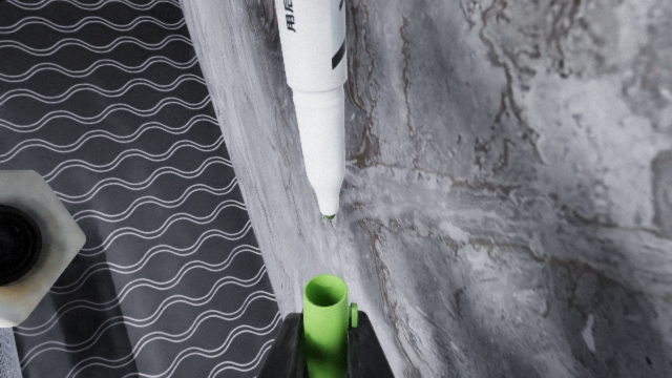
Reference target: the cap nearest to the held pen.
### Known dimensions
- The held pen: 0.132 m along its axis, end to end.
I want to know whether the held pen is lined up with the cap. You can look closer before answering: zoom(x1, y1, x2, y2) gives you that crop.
zoom(200, 60, 490, 350)
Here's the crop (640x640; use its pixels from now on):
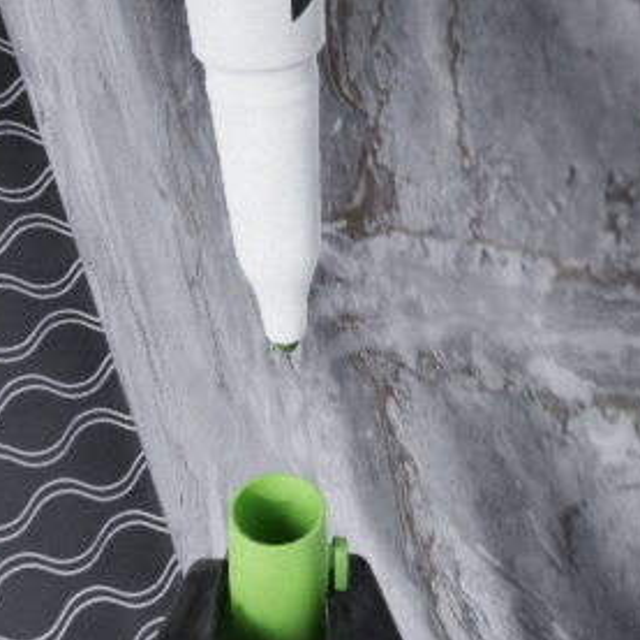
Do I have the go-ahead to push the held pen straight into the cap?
No. Swing the held pen's rear end 3° right and 7° away from the camera, pivoting on its leading end. Move the held pen 1.6 mm left and 4.6 mm towards the camera. Then slide it straight in.
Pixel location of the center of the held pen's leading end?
(287, 350)
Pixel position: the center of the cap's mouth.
(277, 508)
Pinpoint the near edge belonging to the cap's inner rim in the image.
(277, 544)
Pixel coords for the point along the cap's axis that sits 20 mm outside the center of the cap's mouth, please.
(272, 367)
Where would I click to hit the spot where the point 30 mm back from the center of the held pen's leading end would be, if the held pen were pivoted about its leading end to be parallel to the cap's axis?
(282, 57)
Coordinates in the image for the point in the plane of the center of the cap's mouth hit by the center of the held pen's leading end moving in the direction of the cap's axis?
(290, 477)
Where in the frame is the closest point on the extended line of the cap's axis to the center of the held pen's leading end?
(273, 379)
